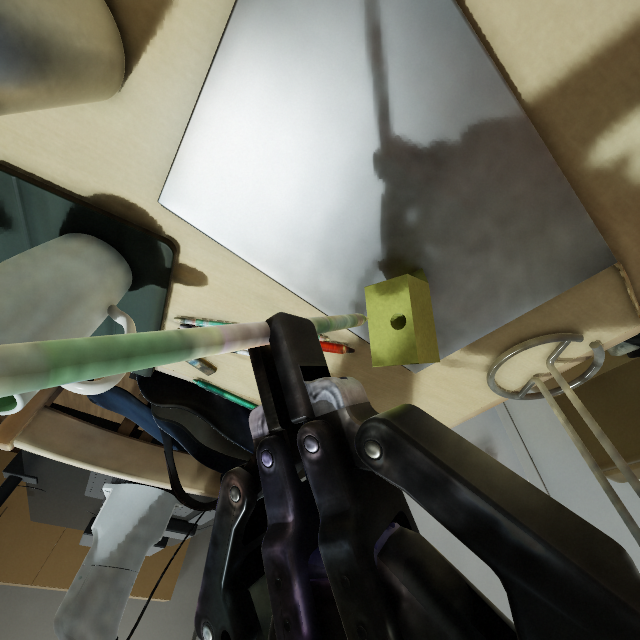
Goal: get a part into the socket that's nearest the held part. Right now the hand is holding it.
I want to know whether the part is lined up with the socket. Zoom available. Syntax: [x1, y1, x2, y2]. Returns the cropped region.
[320, 270, 430, 380]
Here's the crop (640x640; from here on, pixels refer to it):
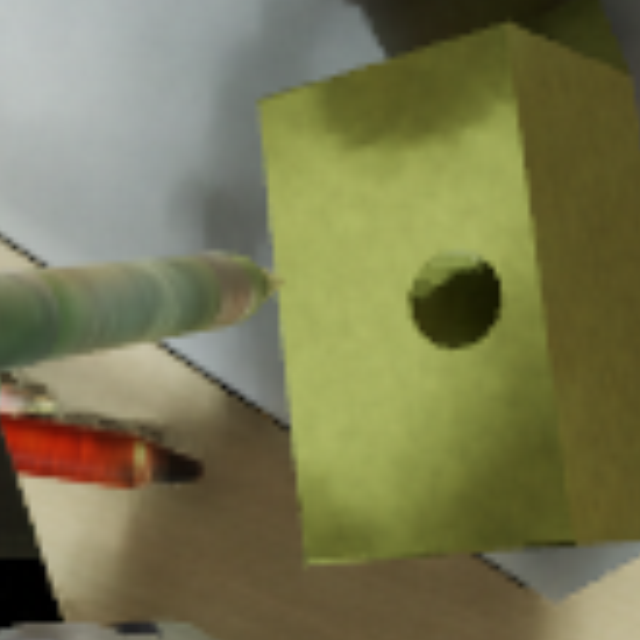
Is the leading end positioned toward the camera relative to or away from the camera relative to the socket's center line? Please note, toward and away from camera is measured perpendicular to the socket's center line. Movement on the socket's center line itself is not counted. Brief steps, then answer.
Leading end at (278, 281), socket at (454, 299)
Gap along the axis ≈ 34.2 mm
Pushed straight in, it lands at (419, 303)
Its miss has a component of 33.7 px away from the camera
Scale that way ≈ 6.7 px/mm
Offset = 33.7 / 6.7 = 5.0 mm
So: Away
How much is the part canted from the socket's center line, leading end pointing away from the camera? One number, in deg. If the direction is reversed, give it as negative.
15
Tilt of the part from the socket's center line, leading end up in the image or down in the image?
Up
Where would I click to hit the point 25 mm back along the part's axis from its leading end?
(199, 292)
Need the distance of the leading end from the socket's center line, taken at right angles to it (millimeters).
5.2 mm
